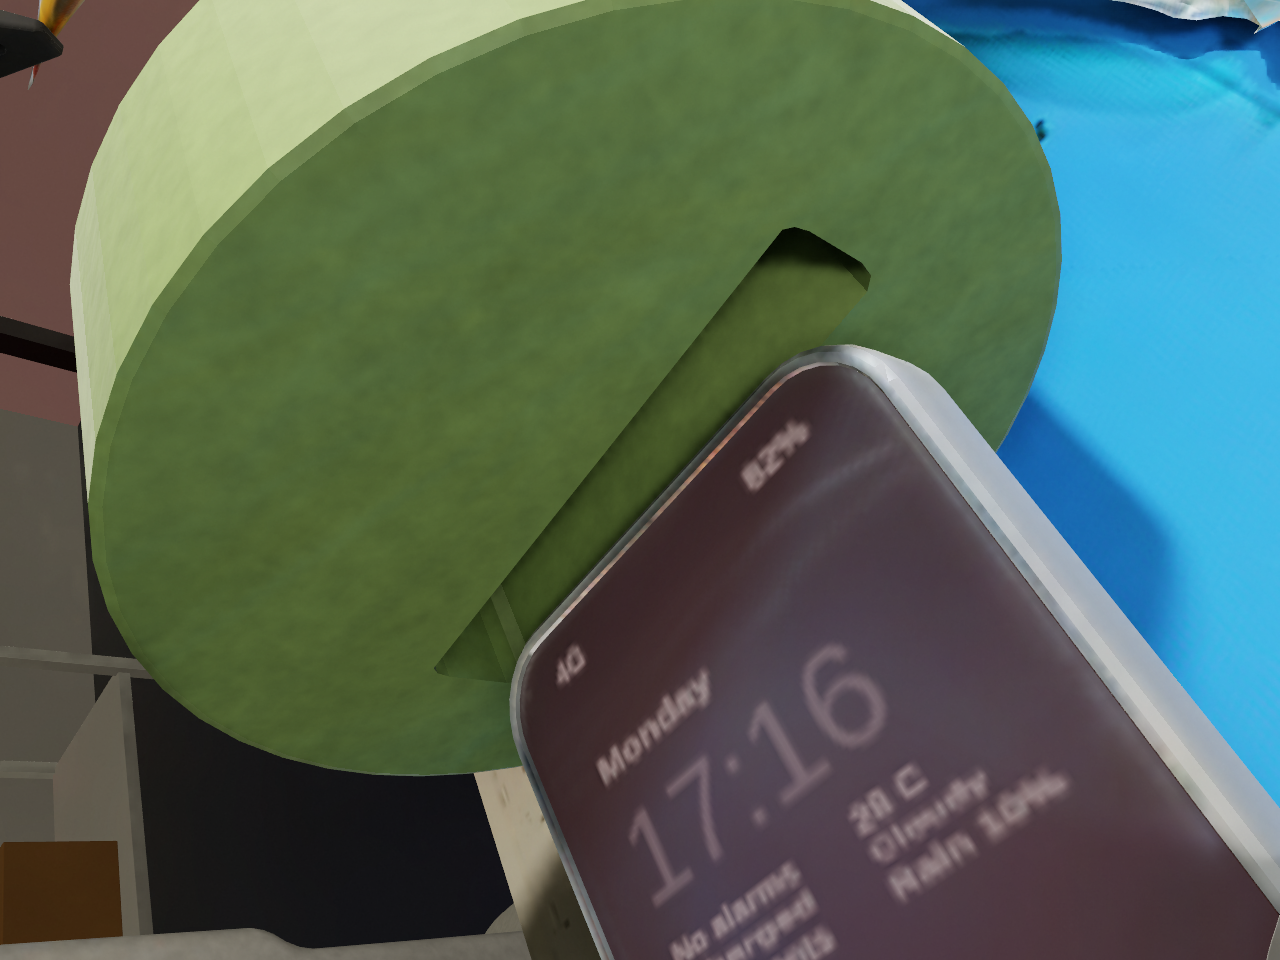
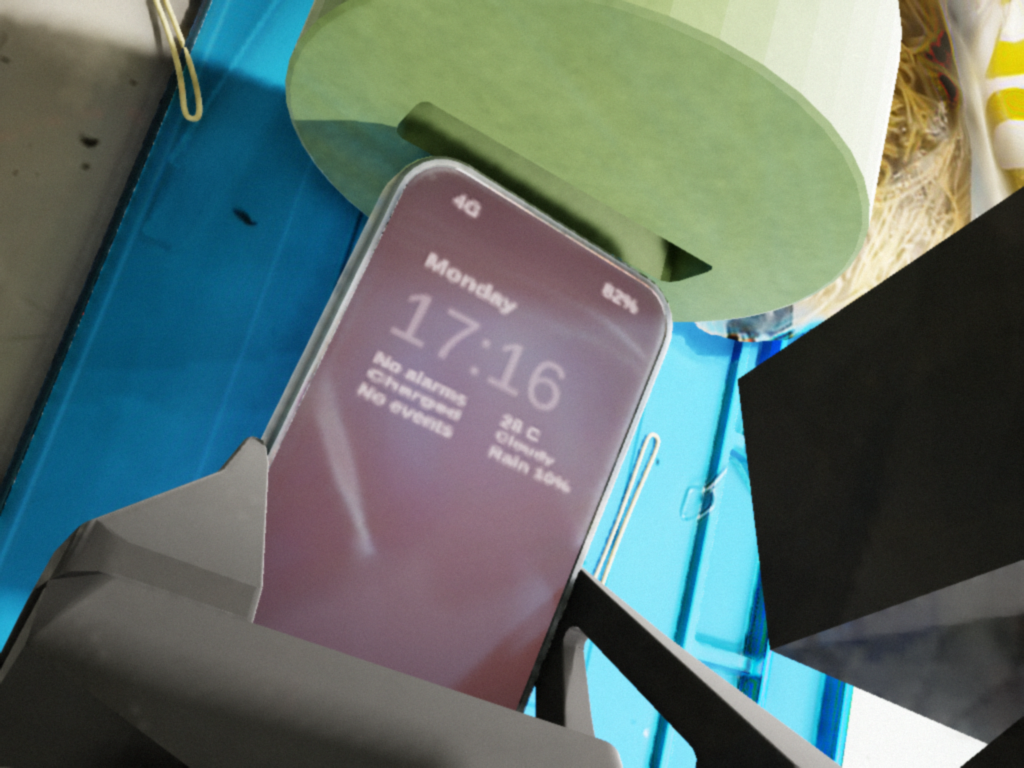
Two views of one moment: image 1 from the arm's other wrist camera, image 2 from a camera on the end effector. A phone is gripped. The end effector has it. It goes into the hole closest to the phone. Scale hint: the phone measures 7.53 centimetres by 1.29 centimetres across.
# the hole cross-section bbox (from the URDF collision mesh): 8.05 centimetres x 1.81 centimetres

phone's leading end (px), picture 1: [667, 515]
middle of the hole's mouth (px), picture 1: [638, 488]
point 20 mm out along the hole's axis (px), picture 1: [702, 601]
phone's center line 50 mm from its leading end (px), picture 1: [868, 873]
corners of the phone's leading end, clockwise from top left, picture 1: [793, 337], [853, 357], [572, 650], [507, 651]
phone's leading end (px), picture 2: [553, 226]
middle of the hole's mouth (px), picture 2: [561, 204]
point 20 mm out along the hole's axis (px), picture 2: [538, 281]
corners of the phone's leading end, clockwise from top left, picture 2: [430, 162], [448, 147], [669, 286], [640, 292]
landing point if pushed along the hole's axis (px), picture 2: [559, 207]
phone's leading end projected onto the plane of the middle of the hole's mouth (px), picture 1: [652, 489]

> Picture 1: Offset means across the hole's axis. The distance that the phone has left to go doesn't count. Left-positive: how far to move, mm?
1.6 mm

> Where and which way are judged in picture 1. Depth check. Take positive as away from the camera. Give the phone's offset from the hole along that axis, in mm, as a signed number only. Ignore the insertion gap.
+1.5

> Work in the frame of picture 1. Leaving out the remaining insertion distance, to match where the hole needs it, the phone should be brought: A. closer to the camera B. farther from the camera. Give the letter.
A

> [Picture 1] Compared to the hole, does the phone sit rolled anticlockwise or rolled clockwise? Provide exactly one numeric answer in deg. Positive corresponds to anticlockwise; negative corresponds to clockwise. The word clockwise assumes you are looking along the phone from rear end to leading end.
2

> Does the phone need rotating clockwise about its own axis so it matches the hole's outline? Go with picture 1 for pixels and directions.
yes

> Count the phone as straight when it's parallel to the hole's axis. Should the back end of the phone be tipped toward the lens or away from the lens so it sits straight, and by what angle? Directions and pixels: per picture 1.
Toward the lens, 8°

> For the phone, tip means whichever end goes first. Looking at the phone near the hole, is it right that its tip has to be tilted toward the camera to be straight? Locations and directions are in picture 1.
No
